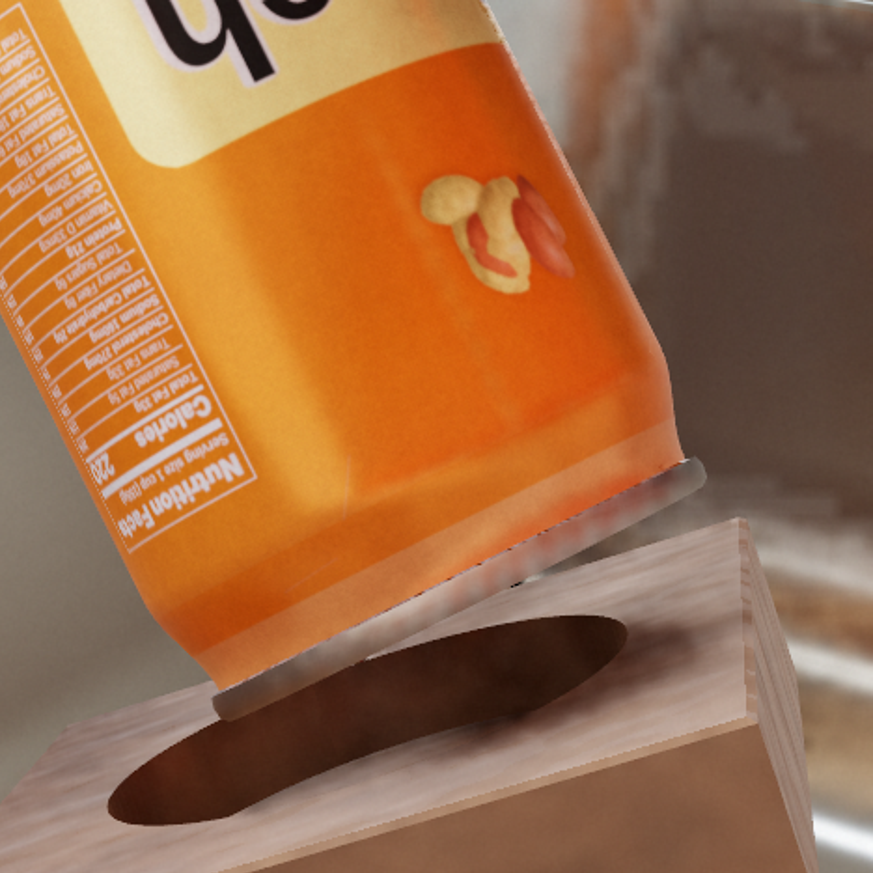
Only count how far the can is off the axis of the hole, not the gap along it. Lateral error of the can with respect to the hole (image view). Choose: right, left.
Right
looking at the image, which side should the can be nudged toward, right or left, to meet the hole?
left
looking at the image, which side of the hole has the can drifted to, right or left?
right
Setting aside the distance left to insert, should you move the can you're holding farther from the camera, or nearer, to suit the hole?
Farther
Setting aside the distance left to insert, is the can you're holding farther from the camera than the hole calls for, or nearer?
Nearer
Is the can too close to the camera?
Yes.
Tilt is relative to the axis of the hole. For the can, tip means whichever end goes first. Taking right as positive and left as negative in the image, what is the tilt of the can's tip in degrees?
7°
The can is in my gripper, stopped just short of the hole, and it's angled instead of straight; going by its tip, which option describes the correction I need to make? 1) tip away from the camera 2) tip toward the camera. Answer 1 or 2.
1
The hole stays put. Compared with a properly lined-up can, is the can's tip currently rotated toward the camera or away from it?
The tip is rotated 10° toward the camera.
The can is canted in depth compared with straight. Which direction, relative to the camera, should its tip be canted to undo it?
Away from the camera
